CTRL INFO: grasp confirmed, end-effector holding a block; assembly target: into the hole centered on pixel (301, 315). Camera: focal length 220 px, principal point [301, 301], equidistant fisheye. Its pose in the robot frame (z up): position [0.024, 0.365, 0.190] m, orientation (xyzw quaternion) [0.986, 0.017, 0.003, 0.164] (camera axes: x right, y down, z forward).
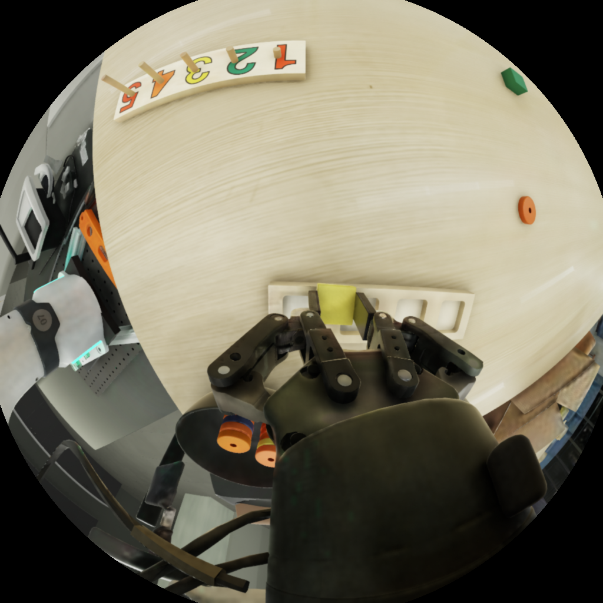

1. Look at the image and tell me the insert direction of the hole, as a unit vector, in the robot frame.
[0.00, 0.00, -1.00]
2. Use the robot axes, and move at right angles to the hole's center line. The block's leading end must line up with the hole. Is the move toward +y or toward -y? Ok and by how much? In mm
15 mm -y
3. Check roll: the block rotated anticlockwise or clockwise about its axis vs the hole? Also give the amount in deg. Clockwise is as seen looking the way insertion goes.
2 degrees clockwise
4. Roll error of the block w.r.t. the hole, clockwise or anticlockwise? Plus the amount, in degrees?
2 degrees clockwise
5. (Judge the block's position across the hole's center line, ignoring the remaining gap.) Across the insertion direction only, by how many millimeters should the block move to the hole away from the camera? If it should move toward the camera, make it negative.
+9 mm
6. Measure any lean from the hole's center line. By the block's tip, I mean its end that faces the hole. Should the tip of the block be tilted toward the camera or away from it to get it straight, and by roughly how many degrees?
Toward the camera, 9°
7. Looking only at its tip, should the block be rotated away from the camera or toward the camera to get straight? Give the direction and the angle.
Toward the camera, 9°
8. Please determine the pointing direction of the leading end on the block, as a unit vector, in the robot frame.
[-0.02, -0.16, -0.99]
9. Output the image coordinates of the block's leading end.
[333, 303]
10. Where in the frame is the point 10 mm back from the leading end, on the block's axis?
[335, 305]
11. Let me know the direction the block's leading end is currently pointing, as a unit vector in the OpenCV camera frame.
[-0.02, -0.17, 0.98]
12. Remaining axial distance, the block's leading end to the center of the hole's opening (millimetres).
7 mm
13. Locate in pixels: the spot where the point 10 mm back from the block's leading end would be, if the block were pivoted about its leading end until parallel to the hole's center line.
[335, 307]
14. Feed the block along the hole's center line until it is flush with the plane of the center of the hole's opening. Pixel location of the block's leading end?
[332, 300]
